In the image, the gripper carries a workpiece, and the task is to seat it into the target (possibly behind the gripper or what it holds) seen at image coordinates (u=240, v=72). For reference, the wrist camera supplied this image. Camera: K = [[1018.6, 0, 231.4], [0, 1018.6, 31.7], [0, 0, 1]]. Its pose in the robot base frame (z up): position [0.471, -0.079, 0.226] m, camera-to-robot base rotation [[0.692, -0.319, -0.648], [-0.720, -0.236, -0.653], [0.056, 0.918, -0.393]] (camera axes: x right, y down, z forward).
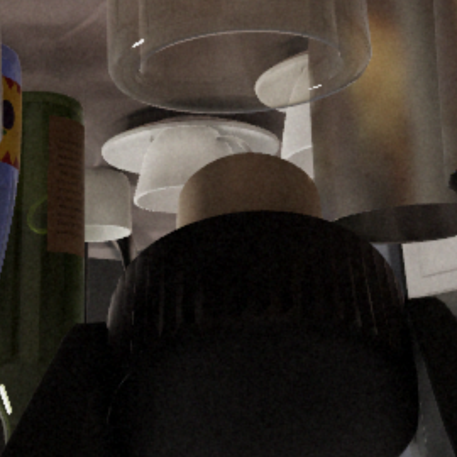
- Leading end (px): (248, 200)
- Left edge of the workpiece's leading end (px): (177, 205)
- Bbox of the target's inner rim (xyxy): [139, 32, 341, 105]
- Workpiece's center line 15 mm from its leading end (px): (255, 311)
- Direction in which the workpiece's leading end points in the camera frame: [-0.04, -0.58, 0.82]
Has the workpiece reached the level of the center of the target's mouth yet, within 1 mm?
No
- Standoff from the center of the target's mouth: 14.9 mm
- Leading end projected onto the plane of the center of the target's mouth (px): (240, 71)
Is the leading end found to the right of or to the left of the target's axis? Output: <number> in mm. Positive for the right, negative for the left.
-0.1
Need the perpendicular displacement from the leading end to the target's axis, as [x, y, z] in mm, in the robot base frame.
[-0.1, -0.1, 0.0]
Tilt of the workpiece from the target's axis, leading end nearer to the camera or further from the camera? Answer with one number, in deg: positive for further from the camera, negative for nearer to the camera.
32
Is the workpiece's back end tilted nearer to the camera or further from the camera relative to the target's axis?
Nearer
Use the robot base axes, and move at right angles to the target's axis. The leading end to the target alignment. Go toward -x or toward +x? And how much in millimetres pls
0.1 mm -x
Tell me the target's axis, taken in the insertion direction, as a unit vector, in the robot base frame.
[0.00, 0.00, -1.00]
